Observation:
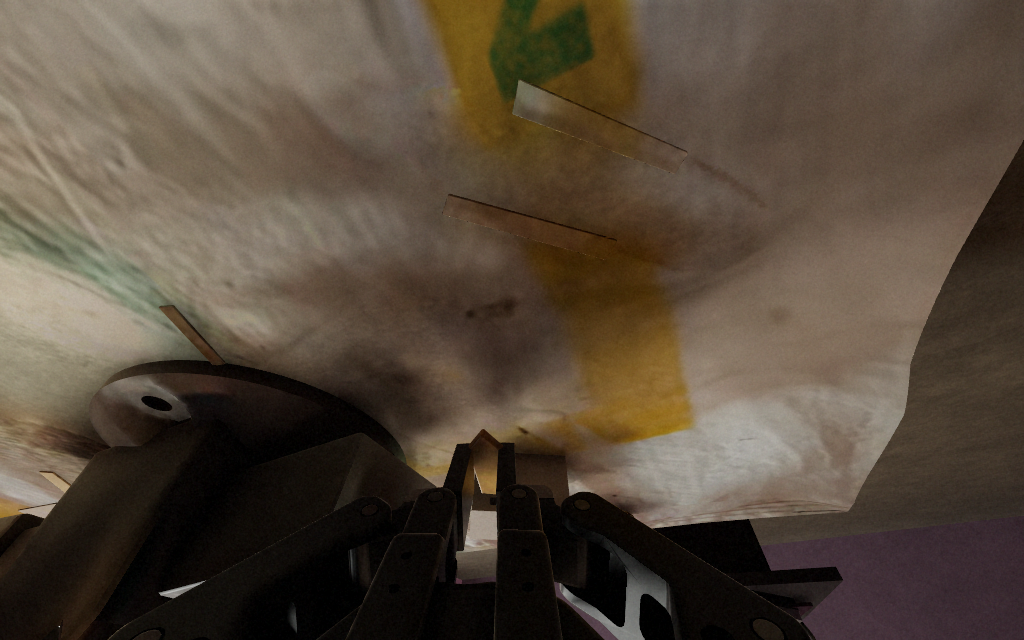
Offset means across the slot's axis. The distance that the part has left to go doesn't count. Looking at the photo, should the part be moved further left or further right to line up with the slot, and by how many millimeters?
Further right, 5.8 mm

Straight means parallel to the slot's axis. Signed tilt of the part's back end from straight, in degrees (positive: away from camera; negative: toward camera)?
-8°

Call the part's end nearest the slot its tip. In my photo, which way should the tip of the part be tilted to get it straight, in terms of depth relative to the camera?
Toward the camera

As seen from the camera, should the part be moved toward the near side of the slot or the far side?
far

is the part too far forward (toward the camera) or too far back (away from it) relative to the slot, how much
too far forward, 1.2 mm

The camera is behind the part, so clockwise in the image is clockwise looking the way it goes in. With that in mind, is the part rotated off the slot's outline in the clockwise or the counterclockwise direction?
It's rotated off in the clockwise direction.

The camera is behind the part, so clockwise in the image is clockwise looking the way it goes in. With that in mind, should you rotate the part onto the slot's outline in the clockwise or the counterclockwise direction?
Rotate it in the counterclockwise direction.

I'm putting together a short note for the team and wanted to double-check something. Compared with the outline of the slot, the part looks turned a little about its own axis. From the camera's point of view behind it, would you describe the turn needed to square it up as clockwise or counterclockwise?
Counterclockwise

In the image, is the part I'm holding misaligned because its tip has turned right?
Yes

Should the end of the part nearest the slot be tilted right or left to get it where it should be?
left

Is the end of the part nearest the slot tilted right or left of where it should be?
right

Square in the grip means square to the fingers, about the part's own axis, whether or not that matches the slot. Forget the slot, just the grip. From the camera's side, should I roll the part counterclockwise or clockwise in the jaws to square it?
counterclockwise
